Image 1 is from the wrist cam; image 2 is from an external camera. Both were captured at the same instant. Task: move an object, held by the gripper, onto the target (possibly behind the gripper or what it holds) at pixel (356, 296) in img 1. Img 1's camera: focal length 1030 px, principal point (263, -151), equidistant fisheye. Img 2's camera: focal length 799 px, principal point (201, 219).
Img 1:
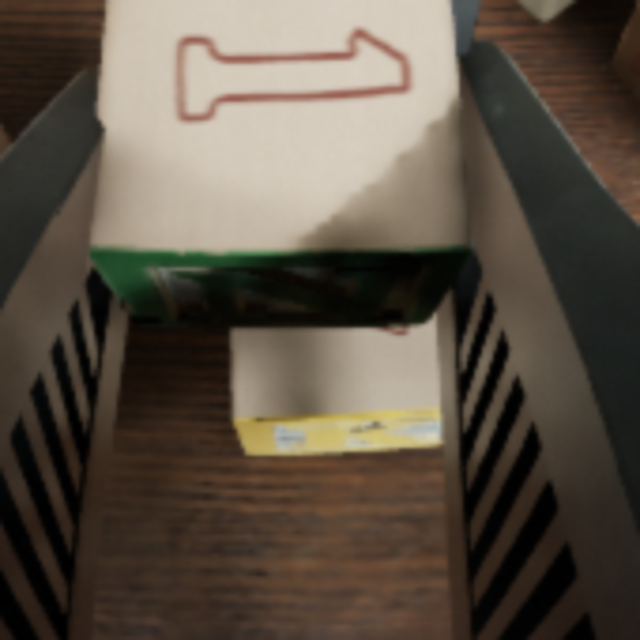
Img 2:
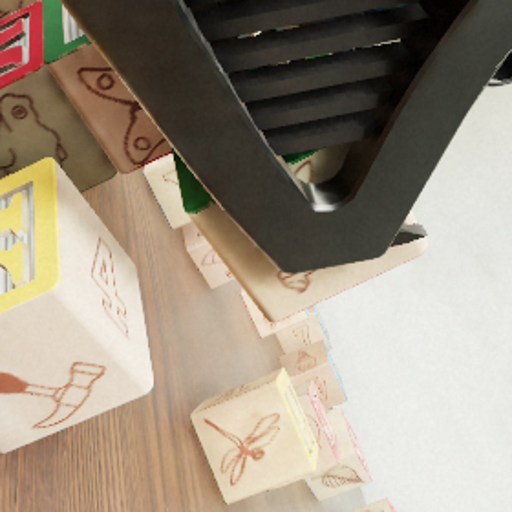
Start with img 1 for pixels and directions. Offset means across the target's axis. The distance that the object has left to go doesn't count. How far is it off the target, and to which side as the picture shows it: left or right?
8.7 mm to the left
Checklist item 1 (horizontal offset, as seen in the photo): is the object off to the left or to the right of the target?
Left
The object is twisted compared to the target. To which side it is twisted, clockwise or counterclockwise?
Clockwise
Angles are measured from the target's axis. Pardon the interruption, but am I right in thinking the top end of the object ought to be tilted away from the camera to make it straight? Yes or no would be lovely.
Yes
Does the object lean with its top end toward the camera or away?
toward
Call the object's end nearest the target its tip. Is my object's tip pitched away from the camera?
Yes.
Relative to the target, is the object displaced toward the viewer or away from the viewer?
Away from the viewer
